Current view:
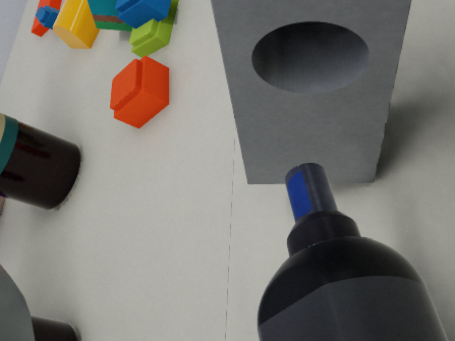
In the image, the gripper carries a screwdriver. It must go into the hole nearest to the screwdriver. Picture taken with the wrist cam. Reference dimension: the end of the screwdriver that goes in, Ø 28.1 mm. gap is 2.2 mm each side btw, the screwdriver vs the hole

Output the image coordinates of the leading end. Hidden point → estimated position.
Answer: (304, 175)
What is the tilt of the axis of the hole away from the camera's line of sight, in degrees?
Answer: 53
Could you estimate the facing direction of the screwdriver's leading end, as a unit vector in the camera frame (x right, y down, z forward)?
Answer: [-0.20, -0.71, 0.67]
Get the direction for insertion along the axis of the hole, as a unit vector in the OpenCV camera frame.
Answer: [0.01, -0.83, 0.56]
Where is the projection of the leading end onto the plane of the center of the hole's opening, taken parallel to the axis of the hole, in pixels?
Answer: (302, 61)
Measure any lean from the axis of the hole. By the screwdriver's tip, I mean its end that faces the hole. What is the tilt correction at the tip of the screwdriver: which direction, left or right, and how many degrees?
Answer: Right, 12°
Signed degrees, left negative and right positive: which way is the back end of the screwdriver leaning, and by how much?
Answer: +12°
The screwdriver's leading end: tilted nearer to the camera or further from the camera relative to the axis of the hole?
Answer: Further
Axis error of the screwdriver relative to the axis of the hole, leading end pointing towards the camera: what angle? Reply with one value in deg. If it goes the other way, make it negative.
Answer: -9
